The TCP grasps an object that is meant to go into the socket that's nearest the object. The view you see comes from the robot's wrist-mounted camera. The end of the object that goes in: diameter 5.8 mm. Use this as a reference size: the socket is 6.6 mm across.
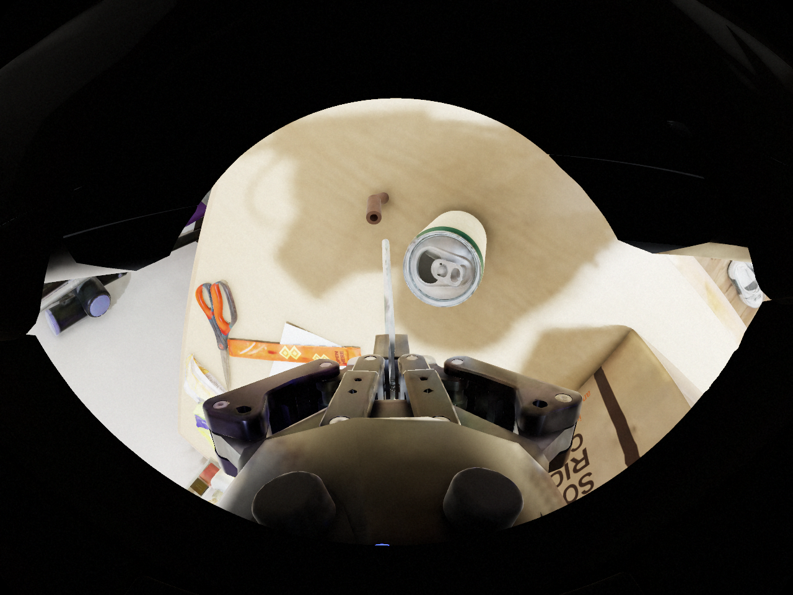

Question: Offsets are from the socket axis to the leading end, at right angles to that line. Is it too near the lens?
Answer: No
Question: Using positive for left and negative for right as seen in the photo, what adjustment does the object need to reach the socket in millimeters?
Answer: +9 mm
